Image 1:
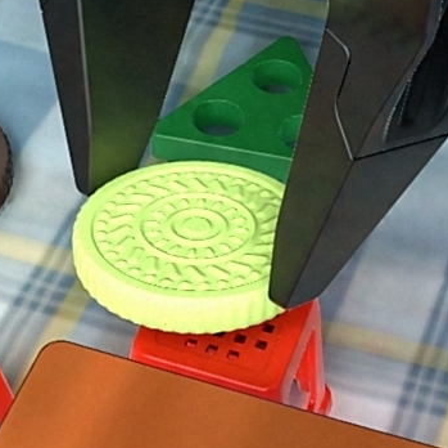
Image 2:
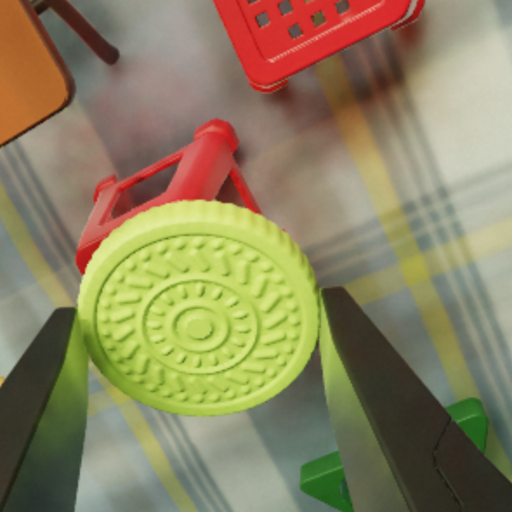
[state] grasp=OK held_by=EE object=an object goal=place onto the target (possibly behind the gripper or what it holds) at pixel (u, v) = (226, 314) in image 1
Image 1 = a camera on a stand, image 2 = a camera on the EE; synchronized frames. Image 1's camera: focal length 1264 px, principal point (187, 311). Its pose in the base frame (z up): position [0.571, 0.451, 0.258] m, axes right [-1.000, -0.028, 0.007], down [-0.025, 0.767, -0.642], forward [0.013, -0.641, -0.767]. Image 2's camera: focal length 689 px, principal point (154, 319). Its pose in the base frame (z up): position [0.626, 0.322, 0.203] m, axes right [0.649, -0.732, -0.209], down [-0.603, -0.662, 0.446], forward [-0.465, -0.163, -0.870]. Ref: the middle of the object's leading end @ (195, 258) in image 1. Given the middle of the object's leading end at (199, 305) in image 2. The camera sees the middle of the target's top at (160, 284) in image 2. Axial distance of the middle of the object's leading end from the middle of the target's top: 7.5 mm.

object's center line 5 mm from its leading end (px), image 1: (196, 236)
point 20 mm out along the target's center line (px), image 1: (229, 239)
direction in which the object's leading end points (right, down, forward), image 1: [-0.02, 0.78, 0.62]
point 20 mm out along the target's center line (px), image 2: (137, 330)
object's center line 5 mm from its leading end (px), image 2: (198, 320)
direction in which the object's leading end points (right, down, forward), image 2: [0.06, -0.58, 0.82]
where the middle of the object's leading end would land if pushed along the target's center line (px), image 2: (204, 289)
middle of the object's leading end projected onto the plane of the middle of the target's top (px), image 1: (195, 285)
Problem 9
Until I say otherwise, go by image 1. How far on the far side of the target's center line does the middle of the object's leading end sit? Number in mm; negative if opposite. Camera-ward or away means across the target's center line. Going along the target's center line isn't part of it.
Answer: 7
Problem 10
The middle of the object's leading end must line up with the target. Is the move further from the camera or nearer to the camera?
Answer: nearer
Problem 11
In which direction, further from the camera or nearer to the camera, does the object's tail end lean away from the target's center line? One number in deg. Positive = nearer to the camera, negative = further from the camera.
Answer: -12
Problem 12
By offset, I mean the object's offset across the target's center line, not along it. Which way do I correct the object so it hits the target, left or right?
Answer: right
